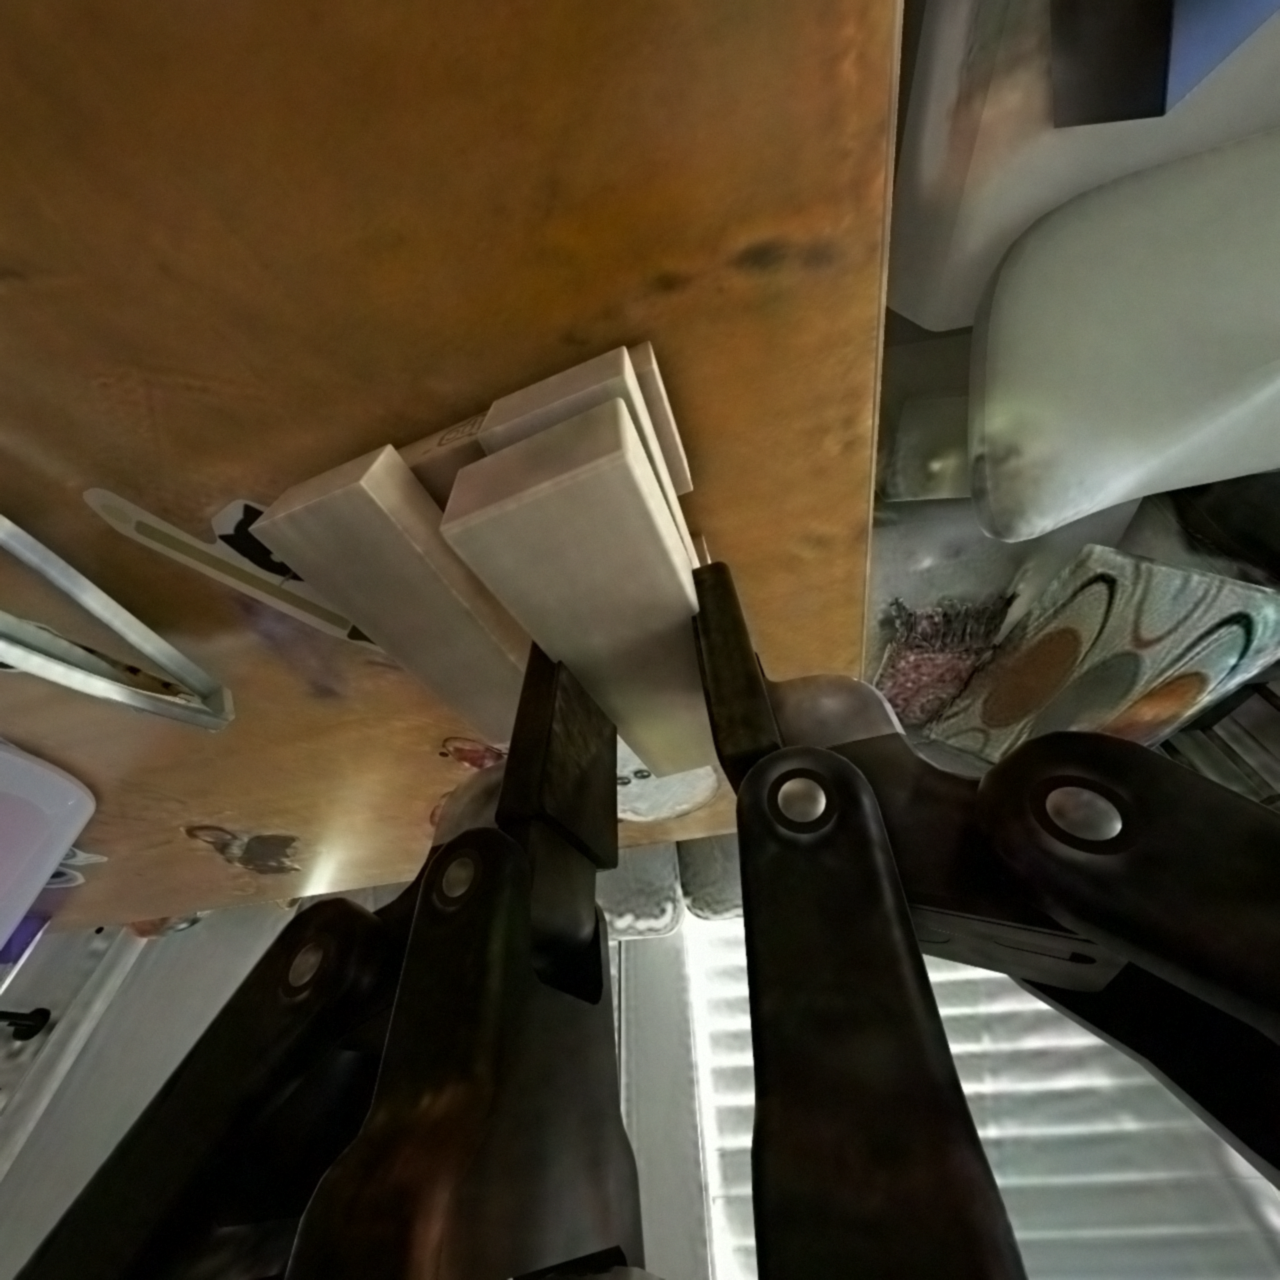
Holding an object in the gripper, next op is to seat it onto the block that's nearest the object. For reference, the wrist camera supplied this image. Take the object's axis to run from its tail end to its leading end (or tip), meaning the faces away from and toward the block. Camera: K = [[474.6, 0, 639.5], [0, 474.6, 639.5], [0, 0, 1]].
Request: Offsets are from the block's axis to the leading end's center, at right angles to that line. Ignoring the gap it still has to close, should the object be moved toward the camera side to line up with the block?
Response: No
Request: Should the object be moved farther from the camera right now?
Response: Yes
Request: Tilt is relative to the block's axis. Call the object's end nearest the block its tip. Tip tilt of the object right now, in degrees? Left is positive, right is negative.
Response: +3°
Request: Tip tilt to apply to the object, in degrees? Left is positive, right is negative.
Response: -3°
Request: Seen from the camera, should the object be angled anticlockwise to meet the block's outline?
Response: No
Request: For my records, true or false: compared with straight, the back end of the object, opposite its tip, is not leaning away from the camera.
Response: False
